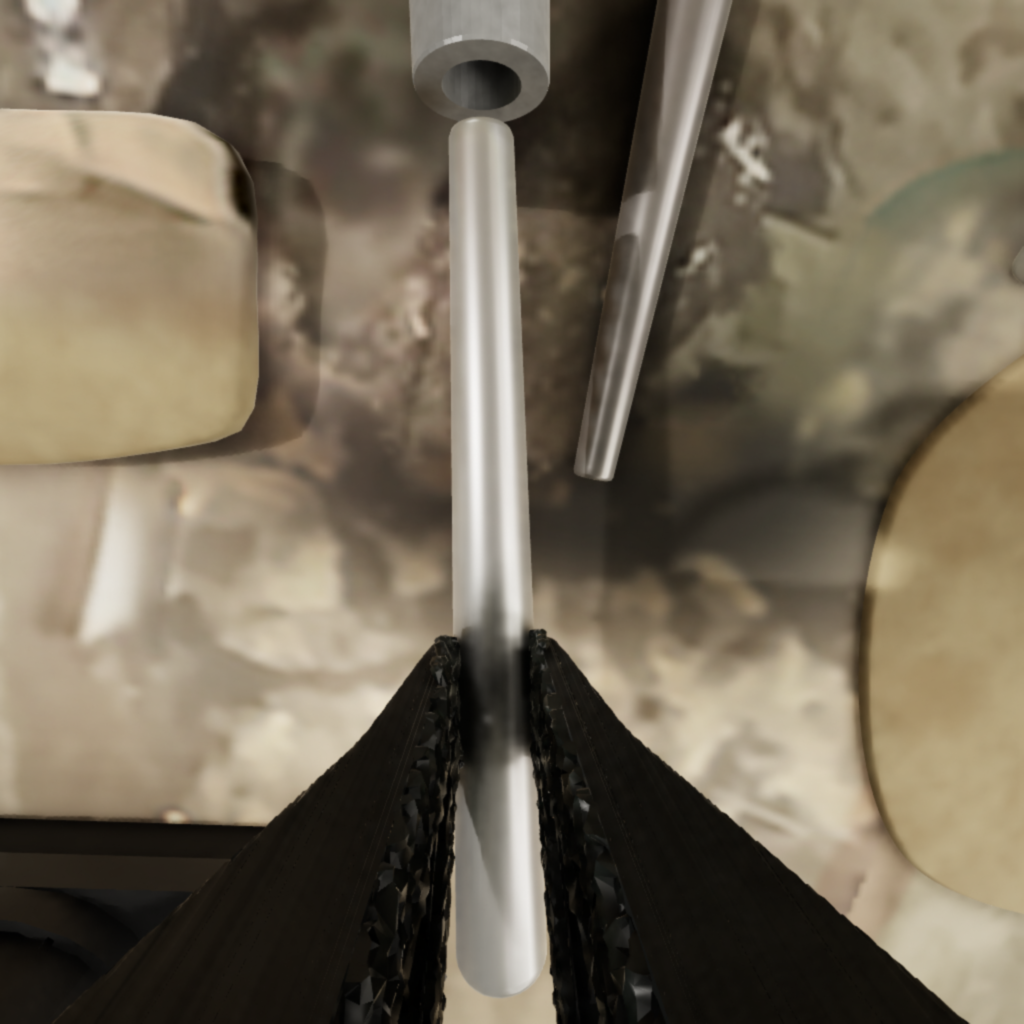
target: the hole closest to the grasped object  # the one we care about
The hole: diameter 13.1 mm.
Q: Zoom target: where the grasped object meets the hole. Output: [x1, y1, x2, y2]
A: [270, 0, 700, 430]
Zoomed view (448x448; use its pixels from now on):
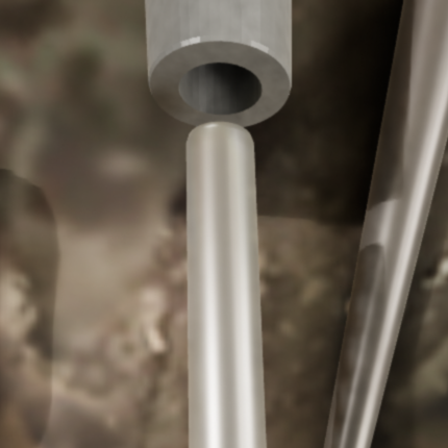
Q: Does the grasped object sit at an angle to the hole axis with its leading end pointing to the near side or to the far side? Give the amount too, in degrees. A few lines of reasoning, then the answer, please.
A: If it were straight, the grasped object would be seen about 64° from end-on
It's seen about 63° from end-on
Its tail end leans 64 - 63 = 1° to the near side, so its leading end points to the far side
So: 1° to the far side
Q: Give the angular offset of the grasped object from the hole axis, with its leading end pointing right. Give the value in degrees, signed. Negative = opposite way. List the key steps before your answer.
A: Leading end at (219, 138)
30 mm back along its center line: (225, 340)
If it were straight, that would be at (224, 341)
The difference has a component of 0.8 px right
At about 6.15 px/mm, that's 0.8 / 6.15 = 0.1 mm
Its tail end leans asin(0.1 / 30) = 0° that way
So: 0
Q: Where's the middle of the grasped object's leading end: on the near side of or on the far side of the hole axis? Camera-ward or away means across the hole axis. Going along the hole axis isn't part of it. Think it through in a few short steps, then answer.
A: Leading end at (219, 138), hole at (220, 90)
Gap along the axis ≈ 8.7 mm
Pushed straight in, it lands at (218, 74)
Its miss has a component of 16.0 px to the near side
Scale that way ≈ 4.13 px/mm
Offset = 16.0 / 4.13 = 3.9 mm
So: Near side
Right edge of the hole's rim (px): (262, 91)
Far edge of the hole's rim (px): (221, 114)
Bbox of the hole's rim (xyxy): [178, 62, 262, 114]
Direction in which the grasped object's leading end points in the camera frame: [-0.02, -0.99, -0.15]
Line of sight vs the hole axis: 61°
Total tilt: 1°
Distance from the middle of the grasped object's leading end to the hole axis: 3.9 mm
